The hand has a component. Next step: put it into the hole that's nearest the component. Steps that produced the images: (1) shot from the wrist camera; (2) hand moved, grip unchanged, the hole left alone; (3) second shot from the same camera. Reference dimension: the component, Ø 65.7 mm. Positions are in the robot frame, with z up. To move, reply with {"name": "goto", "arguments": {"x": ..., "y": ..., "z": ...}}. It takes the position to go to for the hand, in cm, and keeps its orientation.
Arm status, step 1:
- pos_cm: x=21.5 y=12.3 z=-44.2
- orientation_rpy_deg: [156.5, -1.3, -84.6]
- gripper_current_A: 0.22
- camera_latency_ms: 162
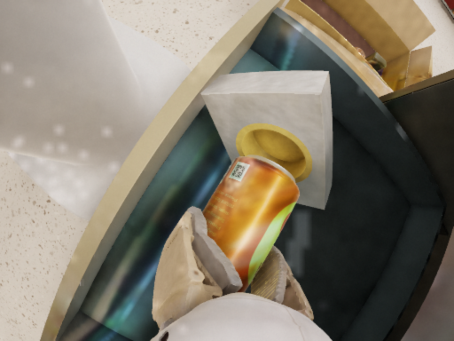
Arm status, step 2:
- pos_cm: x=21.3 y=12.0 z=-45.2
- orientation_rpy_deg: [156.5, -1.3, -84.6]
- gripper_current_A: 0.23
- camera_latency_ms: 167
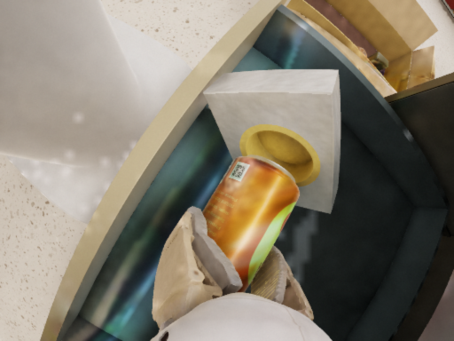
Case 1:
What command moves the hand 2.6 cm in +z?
{"name": "goto", "arguments": {"x": 21.3, "y": 12.0, "z": -42.6}}
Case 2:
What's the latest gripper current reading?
0.23 A
